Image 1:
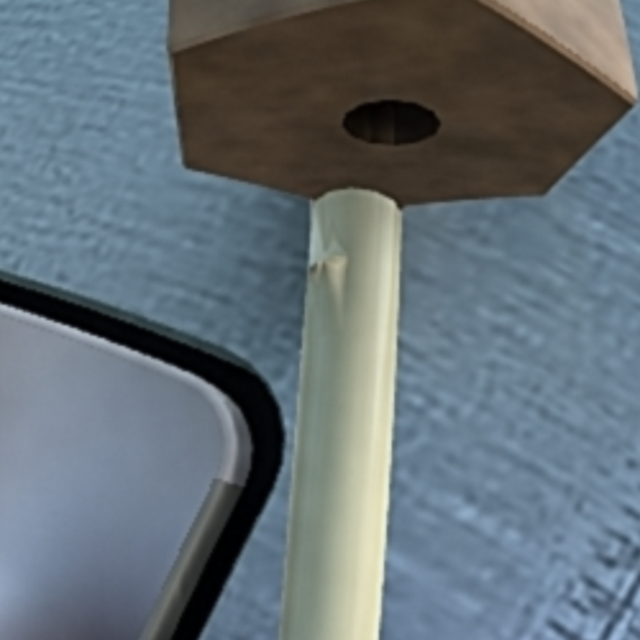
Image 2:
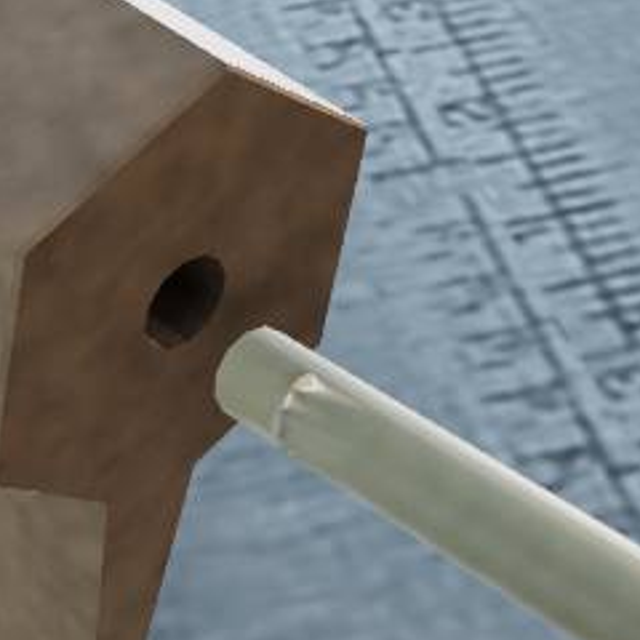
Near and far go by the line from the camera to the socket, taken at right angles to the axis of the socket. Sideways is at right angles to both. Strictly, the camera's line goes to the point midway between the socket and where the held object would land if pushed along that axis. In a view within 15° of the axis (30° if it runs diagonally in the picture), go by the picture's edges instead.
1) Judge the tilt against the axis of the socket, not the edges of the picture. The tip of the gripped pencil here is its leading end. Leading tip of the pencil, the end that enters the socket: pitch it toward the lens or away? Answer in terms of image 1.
Toward the lens
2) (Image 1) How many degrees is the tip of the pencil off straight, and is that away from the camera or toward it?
10°, away from the camera
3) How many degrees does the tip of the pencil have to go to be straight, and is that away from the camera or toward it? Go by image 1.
10°, toward the camera
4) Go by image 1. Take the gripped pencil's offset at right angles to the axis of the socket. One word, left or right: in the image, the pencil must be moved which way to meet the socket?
right
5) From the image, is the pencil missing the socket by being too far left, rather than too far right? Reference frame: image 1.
Yes
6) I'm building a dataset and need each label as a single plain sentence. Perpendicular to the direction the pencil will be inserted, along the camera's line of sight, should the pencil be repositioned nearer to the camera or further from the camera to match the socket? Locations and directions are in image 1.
It should be repositioned further from the camera.
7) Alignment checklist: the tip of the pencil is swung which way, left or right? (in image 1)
right
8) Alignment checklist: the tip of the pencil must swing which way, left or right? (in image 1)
left
